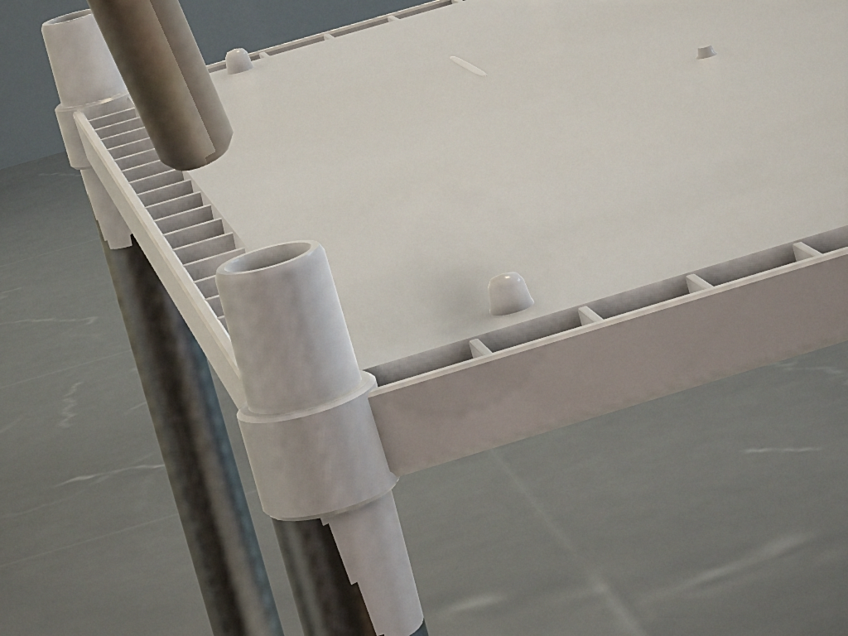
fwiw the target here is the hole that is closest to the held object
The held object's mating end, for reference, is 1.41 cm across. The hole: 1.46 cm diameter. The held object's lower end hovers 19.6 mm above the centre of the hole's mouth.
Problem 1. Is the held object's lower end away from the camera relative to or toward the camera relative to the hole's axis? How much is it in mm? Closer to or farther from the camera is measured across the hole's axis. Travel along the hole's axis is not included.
4.6 mm away
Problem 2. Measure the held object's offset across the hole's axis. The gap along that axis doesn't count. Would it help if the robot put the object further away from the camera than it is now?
No
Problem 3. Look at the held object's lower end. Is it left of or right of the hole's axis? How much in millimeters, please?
6.7 mm left
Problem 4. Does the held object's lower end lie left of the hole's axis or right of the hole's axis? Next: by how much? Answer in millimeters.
6.7 mm left
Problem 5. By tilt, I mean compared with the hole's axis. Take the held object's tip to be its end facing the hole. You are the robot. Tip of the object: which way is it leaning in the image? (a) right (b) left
a
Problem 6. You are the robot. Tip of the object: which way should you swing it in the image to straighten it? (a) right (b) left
b
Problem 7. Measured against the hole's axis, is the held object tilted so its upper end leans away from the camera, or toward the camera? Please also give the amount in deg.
11.3° toward
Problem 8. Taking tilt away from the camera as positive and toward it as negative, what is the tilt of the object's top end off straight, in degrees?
-11.3°
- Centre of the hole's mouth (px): [267, 257]
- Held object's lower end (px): [201, 157]
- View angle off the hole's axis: 78.2°
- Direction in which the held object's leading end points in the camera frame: [0.33, 0.84, 0.42]
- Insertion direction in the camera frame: [0.25, 0.94, 0.23]
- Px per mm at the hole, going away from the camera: 1.2
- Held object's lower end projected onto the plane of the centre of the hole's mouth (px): [230, 261]
